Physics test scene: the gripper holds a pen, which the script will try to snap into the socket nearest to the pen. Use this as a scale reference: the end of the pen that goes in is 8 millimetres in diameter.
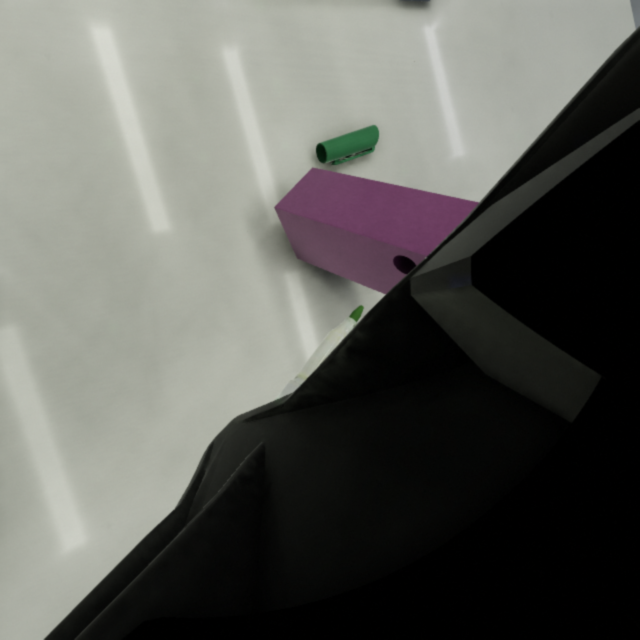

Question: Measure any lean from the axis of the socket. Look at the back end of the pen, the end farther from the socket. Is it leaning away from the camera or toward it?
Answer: Toward it
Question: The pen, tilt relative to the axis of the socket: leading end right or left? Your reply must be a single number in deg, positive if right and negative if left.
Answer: 0
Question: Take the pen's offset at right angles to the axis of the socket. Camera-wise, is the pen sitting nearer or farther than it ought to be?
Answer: nearer
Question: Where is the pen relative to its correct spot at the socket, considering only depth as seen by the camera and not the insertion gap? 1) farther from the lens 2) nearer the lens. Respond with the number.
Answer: 2
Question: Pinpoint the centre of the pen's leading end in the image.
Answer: (362, 306)
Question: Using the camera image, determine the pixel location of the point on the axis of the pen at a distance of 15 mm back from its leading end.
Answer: (339, 338)
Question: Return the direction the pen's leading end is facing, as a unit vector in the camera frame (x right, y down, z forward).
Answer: [0.56, -0.73, 0.38]
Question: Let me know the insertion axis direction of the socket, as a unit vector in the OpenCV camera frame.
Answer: [0.58, -0.76, 0.31]
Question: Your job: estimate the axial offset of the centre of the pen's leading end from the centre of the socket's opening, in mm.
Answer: 27.2
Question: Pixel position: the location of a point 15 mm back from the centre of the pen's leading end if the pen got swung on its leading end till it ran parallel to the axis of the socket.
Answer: (338, 339)
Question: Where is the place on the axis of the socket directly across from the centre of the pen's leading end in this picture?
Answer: (368, 317)
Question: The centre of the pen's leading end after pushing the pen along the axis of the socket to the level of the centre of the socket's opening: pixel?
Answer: (401, 252)
